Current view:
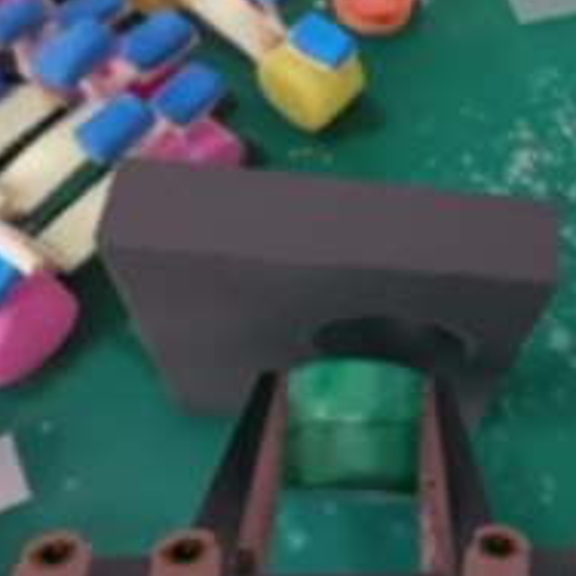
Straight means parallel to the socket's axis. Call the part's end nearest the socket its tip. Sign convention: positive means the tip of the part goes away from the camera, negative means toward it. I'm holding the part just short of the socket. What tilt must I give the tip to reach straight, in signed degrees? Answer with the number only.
4

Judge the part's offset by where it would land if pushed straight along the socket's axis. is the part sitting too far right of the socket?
no
